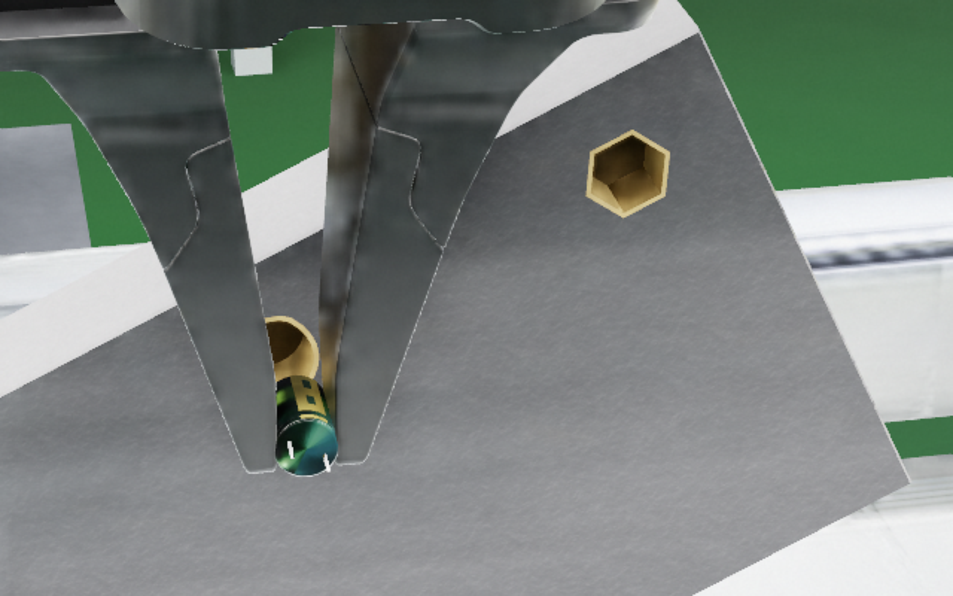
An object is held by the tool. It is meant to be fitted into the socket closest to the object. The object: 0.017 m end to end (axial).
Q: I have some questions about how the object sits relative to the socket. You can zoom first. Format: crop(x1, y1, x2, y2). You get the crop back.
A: crop(140, 200, 470, 530)
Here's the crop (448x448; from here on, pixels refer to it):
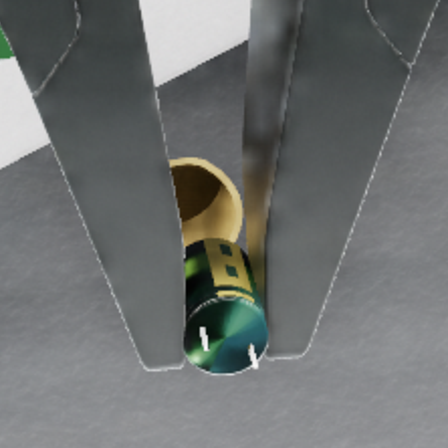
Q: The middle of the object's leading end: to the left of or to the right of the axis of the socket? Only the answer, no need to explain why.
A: Right
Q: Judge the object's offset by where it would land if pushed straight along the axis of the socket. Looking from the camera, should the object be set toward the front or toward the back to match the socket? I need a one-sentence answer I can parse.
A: It should be set toward the back.
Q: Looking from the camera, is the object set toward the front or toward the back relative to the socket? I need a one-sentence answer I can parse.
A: It is set toward the front.
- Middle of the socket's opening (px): (180, 216)
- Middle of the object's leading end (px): (209, 274)
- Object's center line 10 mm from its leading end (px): (222, 321)
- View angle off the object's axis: 27°
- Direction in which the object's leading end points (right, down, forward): [-0.17, -0.41, 0.90]
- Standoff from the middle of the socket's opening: 22.7 mm
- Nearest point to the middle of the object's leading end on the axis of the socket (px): (207, 315)
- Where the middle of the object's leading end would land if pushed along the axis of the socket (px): (182, 176)
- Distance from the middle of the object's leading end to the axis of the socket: 4.5 mm
